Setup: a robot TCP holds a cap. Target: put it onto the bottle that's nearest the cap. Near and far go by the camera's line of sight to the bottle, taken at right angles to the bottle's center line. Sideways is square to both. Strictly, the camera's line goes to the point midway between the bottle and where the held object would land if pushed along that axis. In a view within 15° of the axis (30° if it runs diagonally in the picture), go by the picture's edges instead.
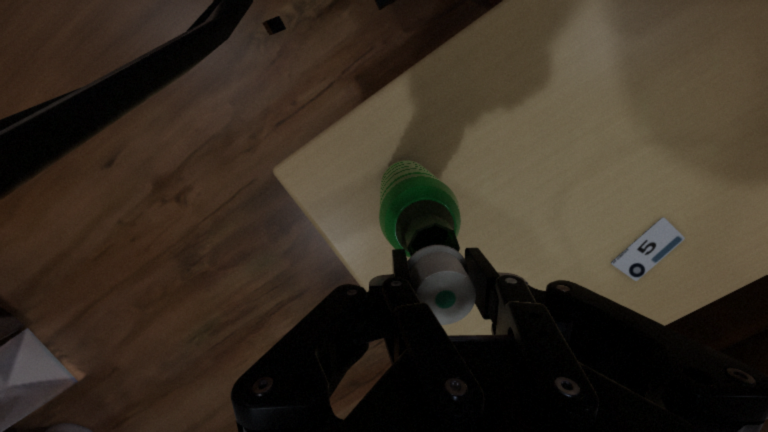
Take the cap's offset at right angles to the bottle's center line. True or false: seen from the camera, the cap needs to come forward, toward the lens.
True

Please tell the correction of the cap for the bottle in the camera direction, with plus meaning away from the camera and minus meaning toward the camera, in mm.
-12 mm

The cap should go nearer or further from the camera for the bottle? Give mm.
Nearer, 12 mm.

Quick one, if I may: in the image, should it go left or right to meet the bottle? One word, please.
right

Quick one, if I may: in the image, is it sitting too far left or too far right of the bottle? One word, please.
left

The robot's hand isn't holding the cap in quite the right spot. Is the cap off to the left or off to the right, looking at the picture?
It's off to the left.

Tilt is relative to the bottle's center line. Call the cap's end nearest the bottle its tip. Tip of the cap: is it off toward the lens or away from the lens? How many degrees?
Toward the lens, 4°

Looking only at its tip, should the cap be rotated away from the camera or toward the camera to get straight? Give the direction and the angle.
Away from the camera, 4°

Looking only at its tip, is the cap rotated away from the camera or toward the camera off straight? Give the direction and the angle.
Toward the camera, 4°
